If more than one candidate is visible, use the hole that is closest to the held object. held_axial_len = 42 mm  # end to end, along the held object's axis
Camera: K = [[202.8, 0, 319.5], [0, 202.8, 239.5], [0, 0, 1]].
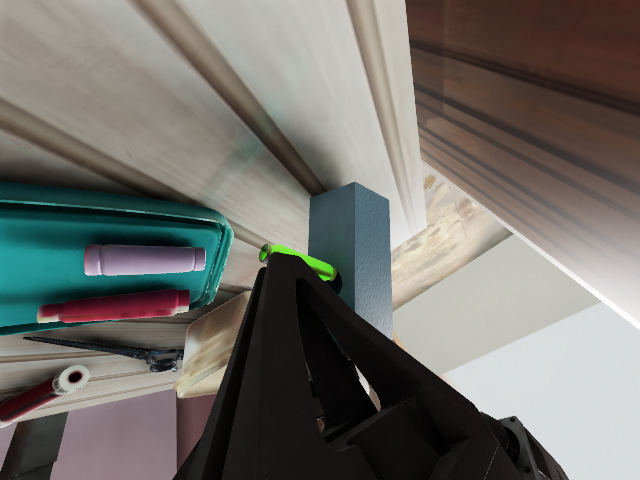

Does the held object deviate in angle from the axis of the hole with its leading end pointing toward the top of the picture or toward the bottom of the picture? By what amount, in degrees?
Down, 12°

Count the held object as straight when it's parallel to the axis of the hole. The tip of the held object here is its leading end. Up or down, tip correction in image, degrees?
Up 12°

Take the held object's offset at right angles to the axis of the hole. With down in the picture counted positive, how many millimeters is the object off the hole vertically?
-4.8 mm

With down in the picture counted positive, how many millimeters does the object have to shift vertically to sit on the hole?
4.8 mm
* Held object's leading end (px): [332, 274]
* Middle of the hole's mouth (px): [331, 282]
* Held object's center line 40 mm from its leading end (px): [268, 253]
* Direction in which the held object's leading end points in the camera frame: [0.73, 0.33, 0.60]

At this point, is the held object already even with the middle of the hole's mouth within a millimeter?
Yes
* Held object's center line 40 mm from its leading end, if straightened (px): [267, 273]
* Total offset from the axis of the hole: 4.9 mm
